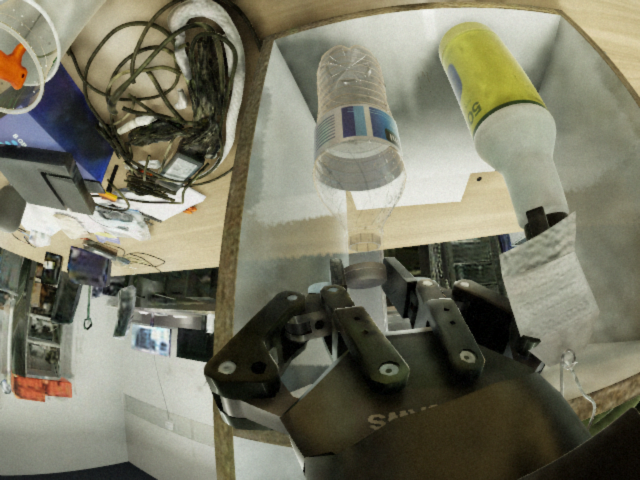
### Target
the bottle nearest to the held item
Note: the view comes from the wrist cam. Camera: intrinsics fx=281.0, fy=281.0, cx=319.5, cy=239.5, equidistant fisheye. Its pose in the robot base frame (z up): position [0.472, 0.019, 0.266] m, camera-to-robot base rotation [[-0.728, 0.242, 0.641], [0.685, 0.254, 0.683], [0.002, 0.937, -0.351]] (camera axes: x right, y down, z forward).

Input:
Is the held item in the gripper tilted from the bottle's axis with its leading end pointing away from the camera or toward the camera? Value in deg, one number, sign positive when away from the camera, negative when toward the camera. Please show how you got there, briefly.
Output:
If it were straight, the held item would be seen about 76° from end-on
It's seen about 73° from end-on
Its back end leans 76 - 73 = 3° toward the camera, so its leading end points away from the camera
Final answer: 3
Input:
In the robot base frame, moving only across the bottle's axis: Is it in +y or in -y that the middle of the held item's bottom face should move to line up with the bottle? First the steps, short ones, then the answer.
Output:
Move right ≈ 1.3 mm, along [-0.83, 0.56, 0.00]
Move away from the camera ≈ 5.8 mm, along [0.56, 0.83, 0.00]
y: 1.3 × 0.56 + 5.8 × 0.83 = 5.5 mm
Final answer: +y
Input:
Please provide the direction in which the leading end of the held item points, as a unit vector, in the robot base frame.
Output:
[0.08, -0.01, -1.00]
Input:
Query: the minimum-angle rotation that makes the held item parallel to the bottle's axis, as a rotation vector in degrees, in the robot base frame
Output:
[0, 5, 0]
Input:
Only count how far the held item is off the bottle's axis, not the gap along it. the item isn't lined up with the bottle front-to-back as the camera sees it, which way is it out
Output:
forward, toward the camera
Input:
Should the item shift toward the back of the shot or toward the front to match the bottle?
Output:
Toward the back
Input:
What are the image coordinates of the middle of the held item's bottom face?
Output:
(363, 268)
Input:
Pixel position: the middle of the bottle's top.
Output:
(364, 247)
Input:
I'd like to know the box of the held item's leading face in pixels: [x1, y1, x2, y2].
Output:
[341, 261, 385, 275]
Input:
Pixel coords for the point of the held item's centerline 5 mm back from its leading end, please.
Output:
(364, 277)
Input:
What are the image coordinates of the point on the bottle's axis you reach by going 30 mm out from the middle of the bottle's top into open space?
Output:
(366, 294)
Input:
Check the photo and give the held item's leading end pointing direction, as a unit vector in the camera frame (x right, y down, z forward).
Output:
[-0.07, -0.92, 0.40]
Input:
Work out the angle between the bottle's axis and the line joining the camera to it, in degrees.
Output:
71°
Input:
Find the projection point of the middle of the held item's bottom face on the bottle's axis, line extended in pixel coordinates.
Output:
(365, 271)
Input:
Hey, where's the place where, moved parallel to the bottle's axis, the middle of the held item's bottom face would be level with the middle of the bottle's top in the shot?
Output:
(362, 244)
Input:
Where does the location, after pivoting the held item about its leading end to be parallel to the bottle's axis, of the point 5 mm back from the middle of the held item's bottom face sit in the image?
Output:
(364, 277)
